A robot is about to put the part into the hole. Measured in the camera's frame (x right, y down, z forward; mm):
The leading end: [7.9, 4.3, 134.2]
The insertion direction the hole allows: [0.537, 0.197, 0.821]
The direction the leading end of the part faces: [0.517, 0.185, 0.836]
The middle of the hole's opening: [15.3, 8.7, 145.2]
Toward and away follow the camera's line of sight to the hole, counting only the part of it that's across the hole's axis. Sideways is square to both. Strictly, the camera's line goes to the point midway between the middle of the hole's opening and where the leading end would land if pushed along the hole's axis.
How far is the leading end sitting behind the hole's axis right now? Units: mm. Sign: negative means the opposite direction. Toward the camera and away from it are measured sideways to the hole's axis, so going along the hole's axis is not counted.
+0.6
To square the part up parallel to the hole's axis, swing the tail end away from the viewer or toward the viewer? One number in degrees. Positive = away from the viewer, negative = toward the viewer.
+2
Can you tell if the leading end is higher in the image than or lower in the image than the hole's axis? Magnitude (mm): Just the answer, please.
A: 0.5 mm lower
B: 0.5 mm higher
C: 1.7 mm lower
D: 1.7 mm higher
D
